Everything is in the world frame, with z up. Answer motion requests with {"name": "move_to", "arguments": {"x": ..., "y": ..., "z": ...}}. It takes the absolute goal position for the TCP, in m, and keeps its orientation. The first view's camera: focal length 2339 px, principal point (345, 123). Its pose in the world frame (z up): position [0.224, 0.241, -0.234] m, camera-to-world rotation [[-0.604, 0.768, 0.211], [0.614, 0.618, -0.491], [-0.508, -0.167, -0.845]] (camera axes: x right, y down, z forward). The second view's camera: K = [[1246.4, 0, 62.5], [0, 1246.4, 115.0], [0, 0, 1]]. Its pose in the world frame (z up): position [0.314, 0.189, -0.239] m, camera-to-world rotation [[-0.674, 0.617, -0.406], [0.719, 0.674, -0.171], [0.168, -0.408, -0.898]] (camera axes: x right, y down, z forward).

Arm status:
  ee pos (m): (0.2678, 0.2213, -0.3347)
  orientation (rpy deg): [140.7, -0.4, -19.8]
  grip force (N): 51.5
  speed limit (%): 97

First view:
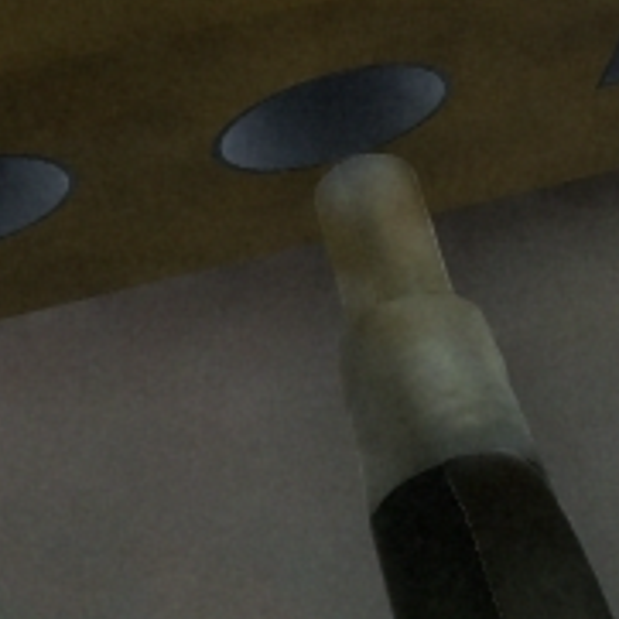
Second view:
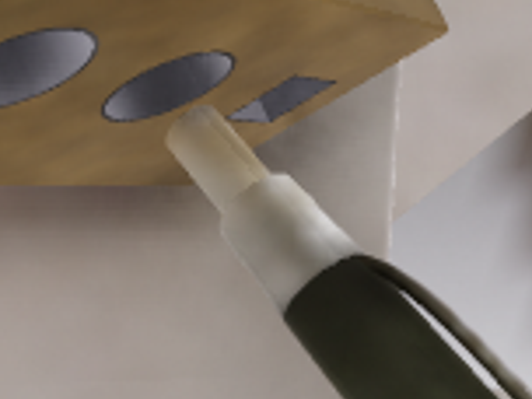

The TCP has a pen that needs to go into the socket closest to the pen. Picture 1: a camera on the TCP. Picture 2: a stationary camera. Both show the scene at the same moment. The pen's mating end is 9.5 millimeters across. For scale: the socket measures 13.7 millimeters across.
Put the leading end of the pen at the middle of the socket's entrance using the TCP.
{"name": "move_to", "arguments": {"x": 0.2663, "y": 0.2171, "z": -0.3345}}
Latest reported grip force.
51.5 N
